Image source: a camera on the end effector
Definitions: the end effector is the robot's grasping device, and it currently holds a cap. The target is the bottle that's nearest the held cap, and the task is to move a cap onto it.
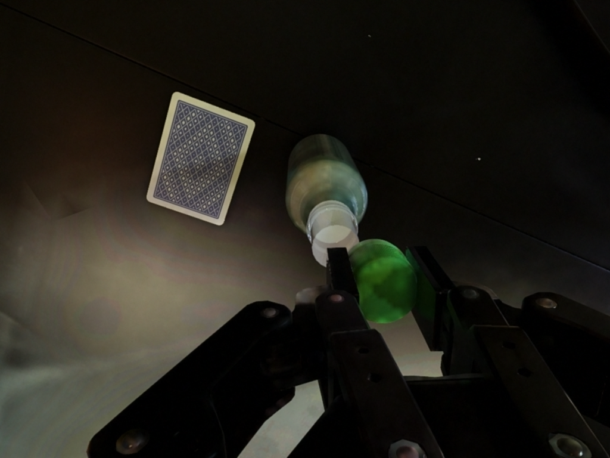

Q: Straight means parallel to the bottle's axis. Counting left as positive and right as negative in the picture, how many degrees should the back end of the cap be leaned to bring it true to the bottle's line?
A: 3°
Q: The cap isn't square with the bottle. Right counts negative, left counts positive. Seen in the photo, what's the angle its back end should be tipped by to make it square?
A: 3°
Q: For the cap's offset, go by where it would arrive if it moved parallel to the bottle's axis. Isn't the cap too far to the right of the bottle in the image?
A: Yes
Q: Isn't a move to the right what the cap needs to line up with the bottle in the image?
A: No
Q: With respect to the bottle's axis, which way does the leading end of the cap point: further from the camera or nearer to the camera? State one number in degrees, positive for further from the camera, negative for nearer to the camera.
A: 7
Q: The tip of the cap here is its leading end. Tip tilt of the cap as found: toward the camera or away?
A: As found, the tip is tilted 7° away from the camera.
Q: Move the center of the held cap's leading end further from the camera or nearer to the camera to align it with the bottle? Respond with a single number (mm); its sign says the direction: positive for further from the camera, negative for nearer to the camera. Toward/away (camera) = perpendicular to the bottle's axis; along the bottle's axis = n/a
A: -4
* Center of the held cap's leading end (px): (372,269)
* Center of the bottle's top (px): (335,247)
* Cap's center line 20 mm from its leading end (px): (382,288)
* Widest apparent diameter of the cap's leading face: 64 px
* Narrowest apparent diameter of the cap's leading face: 60 px
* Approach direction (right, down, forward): [-0.01, -0.36, 0.93]
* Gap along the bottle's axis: 21 mm
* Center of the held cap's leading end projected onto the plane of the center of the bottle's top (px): (365,247)
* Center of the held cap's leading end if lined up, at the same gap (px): (339,268)
